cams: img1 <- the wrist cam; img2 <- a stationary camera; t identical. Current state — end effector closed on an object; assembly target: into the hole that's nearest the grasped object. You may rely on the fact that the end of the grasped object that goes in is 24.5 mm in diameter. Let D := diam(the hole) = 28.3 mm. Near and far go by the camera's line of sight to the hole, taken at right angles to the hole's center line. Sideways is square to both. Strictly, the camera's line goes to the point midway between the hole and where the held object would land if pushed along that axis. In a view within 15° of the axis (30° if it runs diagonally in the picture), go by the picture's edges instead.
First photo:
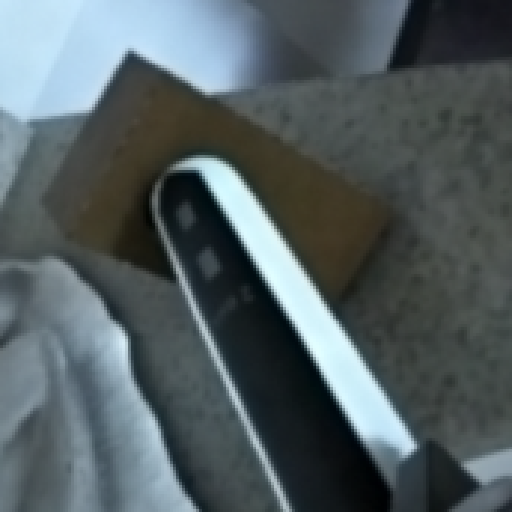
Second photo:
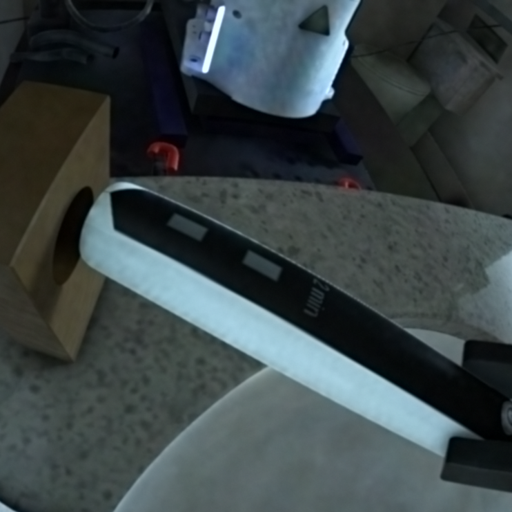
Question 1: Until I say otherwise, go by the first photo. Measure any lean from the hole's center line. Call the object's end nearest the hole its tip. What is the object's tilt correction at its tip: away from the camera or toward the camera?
The tip needs 2° toward the camera.

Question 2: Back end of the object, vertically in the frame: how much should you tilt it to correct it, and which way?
12°, up

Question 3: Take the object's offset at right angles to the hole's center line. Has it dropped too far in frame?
No

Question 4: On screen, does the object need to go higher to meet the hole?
No

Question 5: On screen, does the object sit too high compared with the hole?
Yes

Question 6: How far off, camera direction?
6.4 mm too close to the camera.

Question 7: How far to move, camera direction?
6.4 mm away from the camera.
